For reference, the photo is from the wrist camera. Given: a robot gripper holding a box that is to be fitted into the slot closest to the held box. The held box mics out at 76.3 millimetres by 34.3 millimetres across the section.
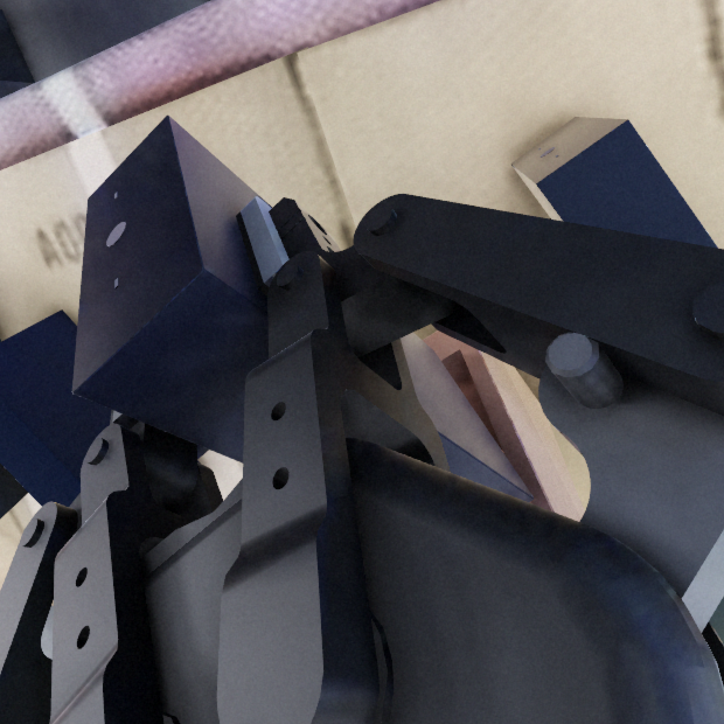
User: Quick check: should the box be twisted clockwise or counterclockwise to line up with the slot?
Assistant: clockwise

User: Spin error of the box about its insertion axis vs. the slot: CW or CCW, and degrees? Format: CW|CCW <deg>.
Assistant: CCW 9

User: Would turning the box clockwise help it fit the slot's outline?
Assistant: Yes.

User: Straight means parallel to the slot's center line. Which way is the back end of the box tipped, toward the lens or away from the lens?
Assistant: Toward the lens

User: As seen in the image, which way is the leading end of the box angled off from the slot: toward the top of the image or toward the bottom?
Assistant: top

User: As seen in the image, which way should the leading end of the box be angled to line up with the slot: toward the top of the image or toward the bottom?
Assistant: bottom

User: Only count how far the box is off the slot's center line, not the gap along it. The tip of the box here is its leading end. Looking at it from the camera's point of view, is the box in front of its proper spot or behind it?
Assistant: front
